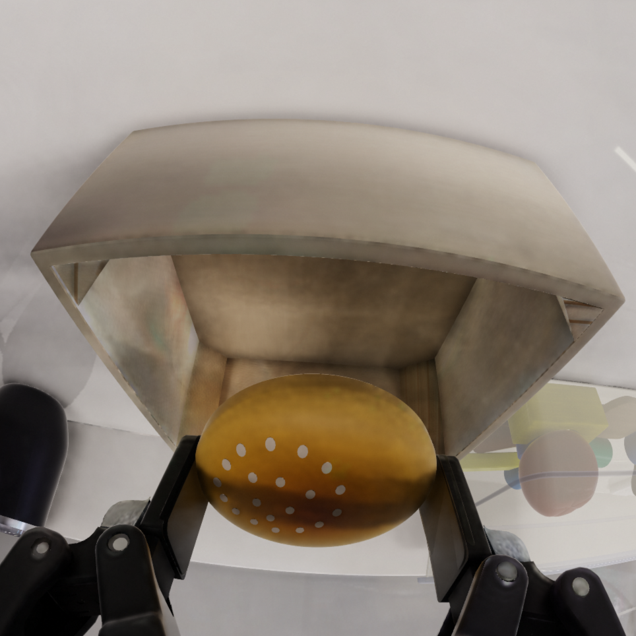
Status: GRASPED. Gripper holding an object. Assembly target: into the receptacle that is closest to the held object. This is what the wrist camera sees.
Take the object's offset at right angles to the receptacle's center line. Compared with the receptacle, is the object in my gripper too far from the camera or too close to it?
It's too close to the camera.

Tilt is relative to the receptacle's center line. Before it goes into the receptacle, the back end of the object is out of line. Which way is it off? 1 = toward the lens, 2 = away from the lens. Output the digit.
1
